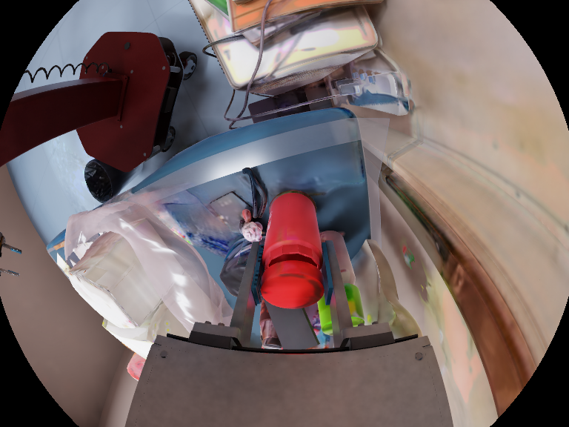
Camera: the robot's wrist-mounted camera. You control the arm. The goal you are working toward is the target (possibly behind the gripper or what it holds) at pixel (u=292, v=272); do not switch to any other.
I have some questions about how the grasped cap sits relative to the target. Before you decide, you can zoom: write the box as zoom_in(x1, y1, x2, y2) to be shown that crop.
zoom_in(230, 200, 330, 300)
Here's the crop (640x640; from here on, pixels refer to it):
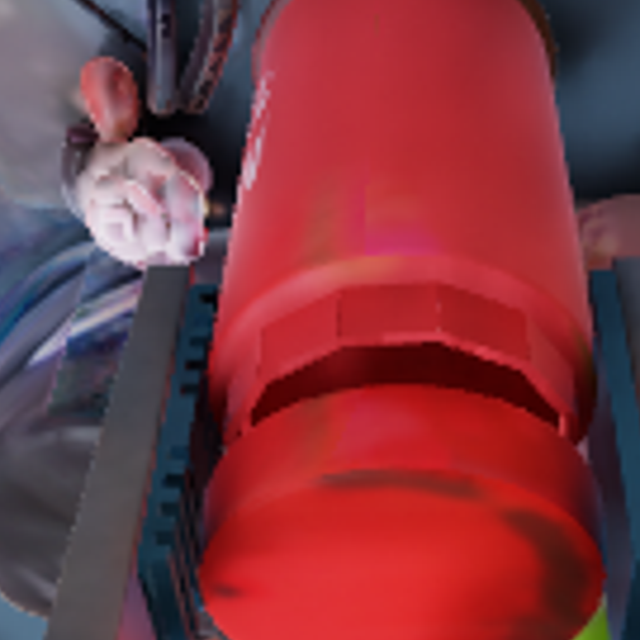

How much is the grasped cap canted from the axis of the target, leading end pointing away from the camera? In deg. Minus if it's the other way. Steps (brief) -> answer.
If it were straight, the grasped cap would be seen about 51° from end-on
It's seen about 52° from end-on
Its back end leans 52 - 51 = 1° farther from the camera, so its leading end points closer to the camera
Answer: -1

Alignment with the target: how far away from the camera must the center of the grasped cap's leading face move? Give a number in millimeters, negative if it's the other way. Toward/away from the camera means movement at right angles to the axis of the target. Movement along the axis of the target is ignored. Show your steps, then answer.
Leading end at (403, 516), target at (402, 460)
Gap along the axis ≈ 0.8 mm
Pushed straight on, it lands at (403, 511)
Its miss has a component of 50.9 px farther from the camera
Scale that way ≈ 5.43 px/mm
Offset = 50.9 / 5.43 = 9.4 mm
Answer: -9.4
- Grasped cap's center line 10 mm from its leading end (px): (402, 583)
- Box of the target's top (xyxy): [224, 332, 579, 564]
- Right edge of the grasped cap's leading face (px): (600, 514)
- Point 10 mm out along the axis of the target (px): (402, 527)
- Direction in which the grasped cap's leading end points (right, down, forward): [0.04, -0.54, 0.84]
